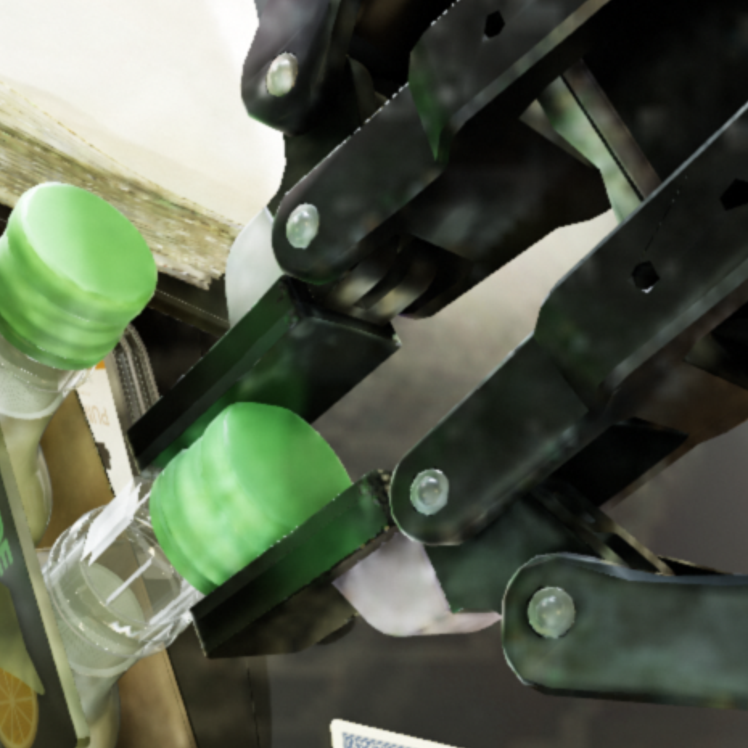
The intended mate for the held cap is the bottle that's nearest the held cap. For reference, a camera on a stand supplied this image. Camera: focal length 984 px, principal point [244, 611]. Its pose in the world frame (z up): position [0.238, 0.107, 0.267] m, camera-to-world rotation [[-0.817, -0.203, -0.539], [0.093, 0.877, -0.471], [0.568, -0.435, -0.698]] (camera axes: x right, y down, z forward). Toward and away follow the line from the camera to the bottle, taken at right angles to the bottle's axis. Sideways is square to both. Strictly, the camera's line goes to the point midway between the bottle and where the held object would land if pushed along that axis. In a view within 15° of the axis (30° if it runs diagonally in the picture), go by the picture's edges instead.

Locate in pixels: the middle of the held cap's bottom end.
[218, 536]
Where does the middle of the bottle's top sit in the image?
[183, 525]
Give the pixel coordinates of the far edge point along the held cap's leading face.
[253, 502]
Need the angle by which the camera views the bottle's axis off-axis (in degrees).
46°
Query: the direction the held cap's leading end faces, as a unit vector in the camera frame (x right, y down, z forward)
[-0.62, 0.46, 0.63]
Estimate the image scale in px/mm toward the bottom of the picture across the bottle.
6.8
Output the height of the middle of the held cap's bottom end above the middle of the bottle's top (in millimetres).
2.8 mm
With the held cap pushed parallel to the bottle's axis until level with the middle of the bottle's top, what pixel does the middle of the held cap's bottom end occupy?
[207, 545]
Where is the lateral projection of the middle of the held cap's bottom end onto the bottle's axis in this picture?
[193, 515]
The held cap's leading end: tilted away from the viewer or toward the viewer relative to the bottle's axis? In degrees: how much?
toward, 5°
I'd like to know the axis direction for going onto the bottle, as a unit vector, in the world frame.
[0.00, 0.00, -1.00]
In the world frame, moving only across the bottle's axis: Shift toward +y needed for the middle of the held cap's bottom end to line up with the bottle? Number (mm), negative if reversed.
-2.4
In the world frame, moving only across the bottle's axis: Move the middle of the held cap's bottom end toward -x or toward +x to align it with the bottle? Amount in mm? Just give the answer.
+x, 4.1 mm
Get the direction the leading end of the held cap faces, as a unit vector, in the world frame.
[0.07, 0.05, -1.00]
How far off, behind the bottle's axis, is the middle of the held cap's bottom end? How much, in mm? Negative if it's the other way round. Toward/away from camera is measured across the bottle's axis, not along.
1.0
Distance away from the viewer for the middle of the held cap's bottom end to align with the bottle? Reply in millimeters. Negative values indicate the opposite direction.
-1.0
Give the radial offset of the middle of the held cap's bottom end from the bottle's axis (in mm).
4.8 mm
